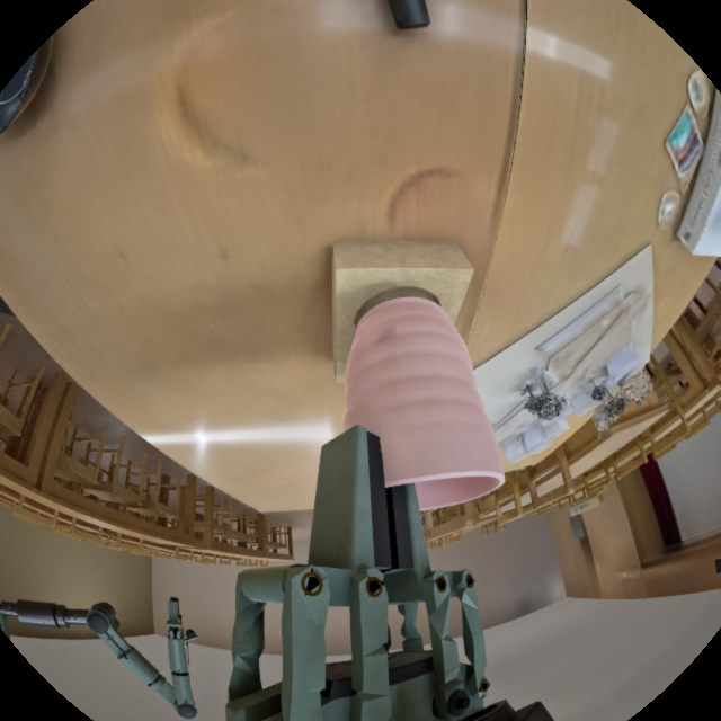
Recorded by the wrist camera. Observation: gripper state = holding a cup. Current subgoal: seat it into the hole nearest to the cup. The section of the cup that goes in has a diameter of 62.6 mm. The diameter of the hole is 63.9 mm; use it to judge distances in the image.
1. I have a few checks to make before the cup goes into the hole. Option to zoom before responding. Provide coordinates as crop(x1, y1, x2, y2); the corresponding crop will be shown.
crop(150, 190, 540, 580)
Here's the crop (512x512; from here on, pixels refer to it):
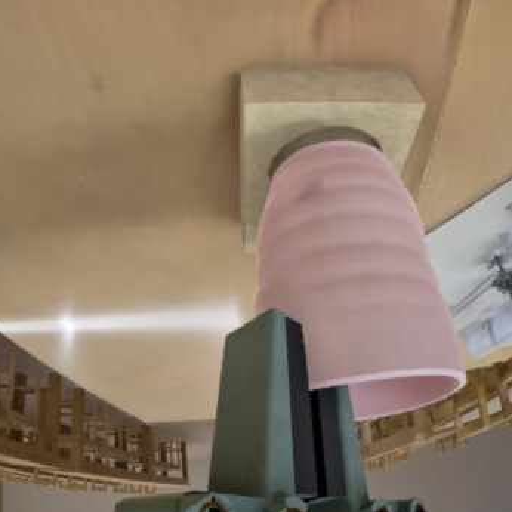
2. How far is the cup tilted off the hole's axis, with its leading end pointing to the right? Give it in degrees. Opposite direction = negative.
4
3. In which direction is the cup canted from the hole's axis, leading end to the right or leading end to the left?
right
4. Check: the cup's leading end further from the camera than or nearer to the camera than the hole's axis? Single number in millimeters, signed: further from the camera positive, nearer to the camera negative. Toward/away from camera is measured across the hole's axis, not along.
-13.6
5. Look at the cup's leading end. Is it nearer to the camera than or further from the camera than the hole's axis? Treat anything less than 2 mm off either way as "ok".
nearer
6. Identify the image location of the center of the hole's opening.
x=327, y=172
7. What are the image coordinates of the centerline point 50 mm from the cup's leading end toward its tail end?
x=349, y=277
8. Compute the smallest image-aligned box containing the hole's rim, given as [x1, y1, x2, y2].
[267, 125, 384, 211]
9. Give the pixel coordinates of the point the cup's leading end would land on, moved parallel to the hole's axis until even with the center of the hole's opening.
x=323, y=154
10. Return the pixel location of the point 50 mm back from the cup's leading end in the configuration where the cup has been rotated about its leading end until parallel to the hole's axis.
x=358, y=275
